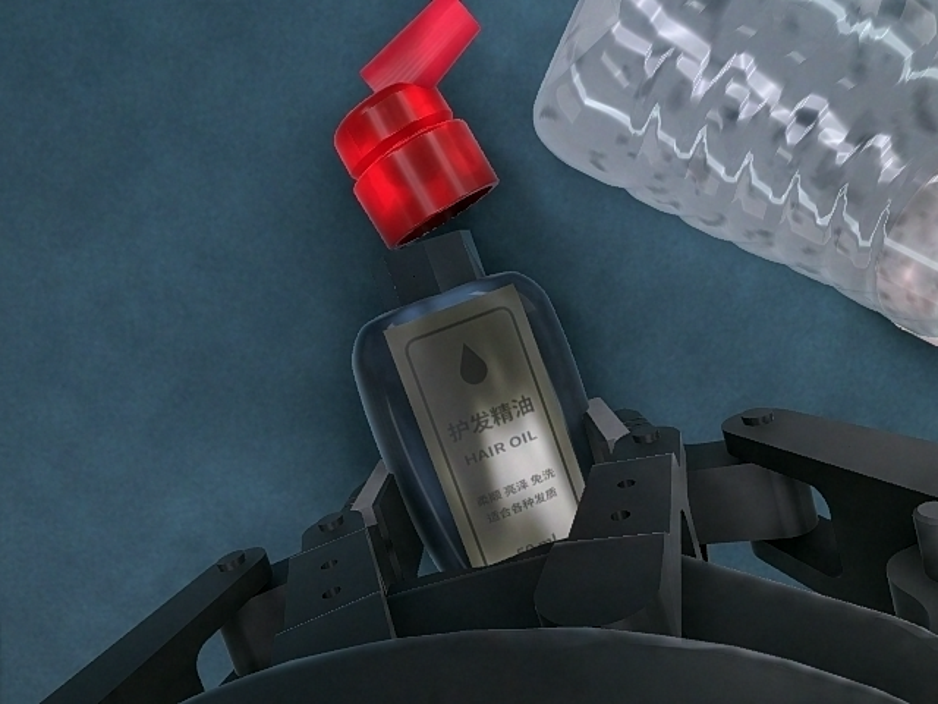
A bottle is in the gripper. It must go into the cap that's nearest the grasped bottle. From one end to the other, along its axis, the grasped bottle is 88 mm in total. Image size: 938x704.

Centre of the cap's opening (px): x=444, y=216
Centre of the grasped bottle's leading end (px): x=419, y=247
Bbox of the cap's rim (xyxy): [396, 185, 492, 246]
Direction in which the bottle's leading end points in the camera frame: [-0.34, -0.93, -0.11]
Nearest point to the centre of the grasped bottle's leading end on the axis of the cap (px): x=451, y=228

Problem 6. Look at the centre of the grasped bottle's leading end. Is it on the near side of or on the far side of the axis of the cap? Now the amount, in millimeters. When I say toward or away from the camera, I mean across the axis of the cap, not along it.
Unclear from this view: somewhere between 5 mm to the near side and 10 mm to the far side. I'd look again from closer, or from another side.

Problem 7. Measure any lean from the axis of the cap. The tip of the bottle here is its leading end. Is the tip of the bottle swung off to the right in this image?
Yes.

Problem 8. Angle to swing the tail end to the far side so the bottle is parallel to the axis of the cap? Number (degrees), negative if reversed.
1
